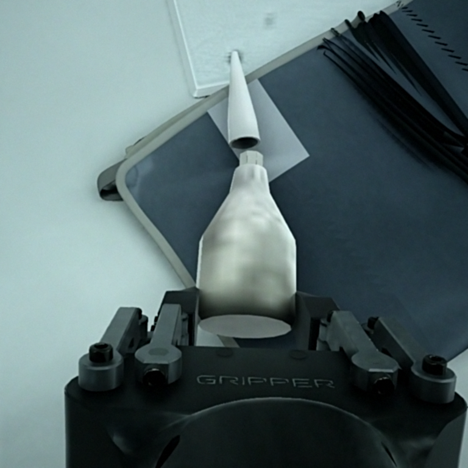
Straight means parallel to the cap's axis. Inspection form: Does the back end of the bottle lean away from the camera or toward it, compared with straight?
The back end leans 10.8° toward the camera.

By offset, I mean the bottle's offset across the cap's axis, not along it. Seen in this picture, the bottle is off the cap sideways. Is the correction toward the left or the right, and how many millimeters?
Toward the left, 2.5 mm

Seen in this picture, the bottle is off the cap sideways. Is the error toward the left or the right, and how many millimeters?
Toward the right, 2.5 mm

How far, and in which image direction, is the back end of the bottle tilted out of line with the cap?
7.6° to the left
